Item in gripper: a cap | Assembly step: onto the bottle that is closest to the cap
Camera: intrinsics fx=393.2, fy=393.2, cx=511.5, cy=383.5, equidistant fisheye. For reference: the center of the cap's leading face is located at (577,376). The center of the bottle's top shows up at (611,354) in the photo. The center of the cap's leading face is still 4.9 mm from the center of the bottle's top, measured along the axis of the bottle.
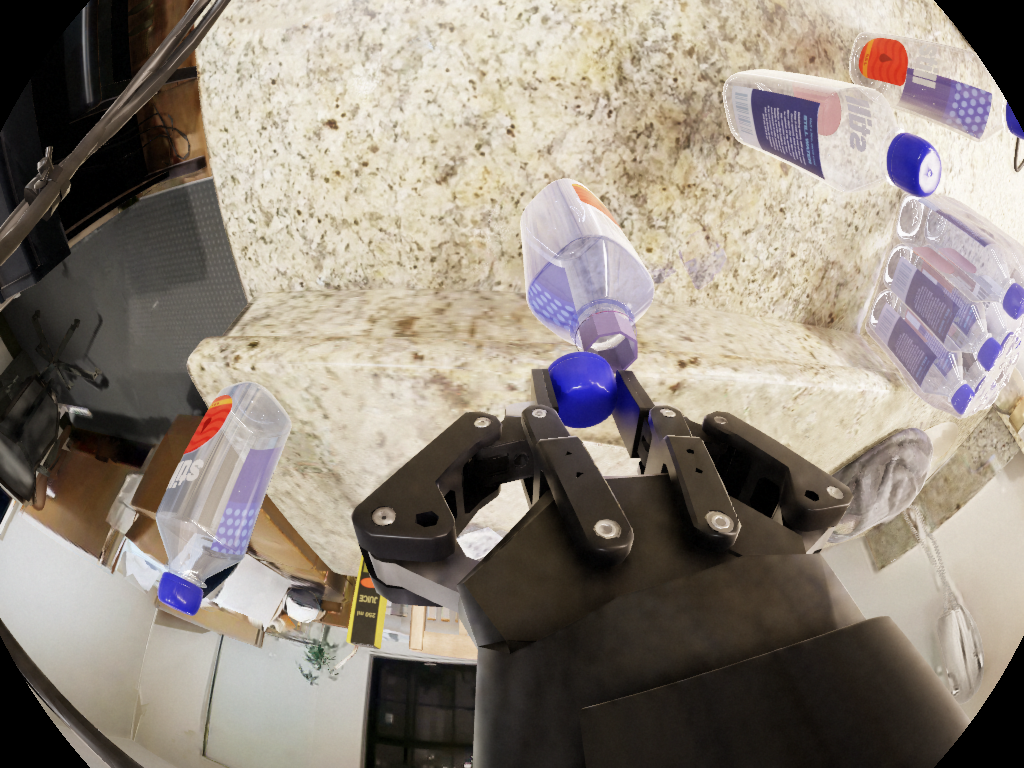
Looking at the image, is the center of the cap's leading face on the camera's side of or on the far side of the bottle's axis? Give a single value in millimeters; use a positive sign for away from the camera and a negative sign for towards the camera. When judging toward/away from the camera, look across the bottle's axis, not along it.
4
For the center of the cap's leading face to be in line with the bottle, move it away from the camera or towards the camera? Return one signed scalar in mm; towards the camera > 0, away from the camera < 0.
4
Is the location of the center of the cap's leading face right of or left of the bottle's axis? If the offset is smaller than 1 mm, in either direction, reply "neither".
left
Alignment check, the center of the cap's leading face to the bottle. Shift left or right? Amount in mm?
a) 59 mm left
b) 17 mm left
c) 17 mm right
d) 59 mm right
c
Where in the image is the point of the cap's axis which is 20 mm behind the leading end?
(584,408)
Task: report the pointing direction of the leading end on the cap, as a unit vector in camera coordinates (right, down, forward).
[-0.01, -0.69, 0.72]
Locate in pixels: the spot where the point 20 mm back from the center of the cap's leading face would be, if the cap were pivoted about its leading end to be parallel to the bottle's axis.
(583,408)
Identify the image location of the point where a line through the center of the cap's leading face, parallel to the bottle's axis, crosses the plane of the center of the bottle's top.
(576,369)
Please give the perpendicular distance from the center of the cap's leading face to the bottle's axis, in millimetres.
18 mm
